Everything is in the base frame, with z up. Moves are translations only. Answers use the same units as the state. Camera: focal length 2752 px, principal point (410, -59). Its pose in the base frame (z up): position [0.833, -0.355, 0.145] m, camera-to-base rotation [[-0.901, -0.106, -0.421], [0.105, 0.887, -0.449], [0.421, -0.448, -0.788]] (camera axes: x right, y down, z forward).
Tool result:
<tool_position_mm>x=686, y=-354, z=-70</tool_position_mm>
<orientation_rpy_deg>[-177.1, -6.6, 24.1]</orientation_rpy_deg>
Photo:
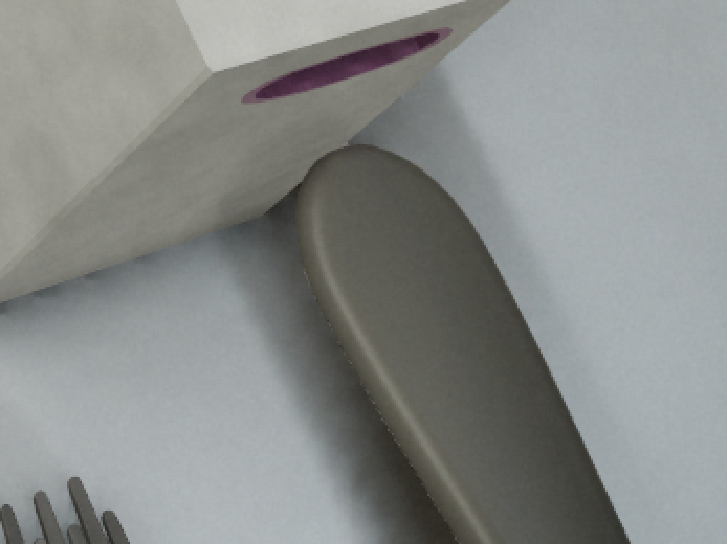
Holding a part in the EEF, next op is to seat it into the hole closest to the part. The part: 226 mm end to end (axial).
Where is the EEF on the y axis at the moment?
-354 mm

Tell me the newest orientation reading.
[-177.1, -6.6, 24.1]
